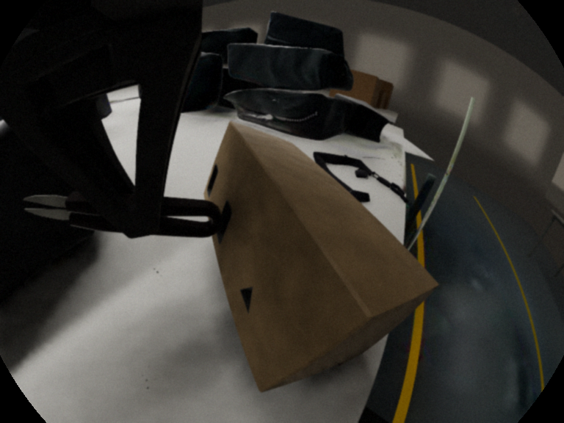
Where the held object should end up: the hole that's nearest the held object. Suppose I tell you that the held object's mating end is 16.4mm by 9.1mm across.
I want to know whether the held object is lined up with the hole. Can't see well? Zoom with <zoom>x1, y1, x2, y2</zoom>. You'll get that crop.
<zoom>140, 170, 250, 280</zoom>
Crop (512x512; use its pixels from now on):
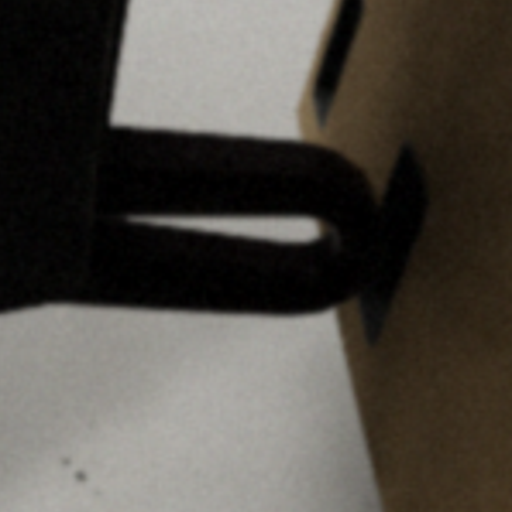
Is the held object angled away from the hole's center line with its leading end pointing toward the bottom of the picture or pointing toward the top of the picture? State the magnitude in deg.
4° up
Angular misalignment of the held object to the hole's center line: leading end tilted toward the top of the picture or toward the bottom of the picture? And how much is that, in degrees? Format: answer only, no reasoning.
4° up
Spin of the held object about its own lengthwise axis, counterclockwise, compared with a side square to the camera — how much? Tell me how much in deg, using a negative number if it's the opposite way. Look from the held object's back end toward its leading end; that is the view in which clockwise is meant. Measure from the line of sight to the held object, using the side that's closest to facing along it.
-36
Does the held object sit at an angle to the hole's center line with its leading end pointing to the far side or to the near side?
near side
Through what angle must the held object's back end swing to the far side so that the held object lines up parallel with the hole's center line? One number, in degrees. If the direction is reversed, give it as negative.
-8
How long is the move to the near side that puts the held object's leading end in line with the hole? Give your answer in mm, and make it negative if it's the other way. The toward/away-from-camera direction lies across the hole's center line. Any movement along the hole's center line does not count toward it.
-2.8
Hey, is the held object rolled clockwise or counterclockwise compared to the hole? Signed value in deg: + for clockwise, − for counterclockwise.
-1
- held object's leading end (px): (380, 235)
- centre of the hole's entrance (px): (388, 244)
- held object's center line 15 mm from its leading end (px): (227, 226)
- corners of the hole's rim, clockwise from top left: (406, 138), (428, 205), (372, 349), (354, 278)
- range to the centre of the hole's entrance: 10.4 cm
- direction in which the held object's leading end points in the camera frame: [0.90, 0.07, 0.43]
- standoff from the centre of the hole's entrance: 1.9 mm
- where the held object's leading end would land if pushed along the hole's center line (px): (398, 238)
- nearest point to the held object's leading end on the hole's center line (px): (370, 242)
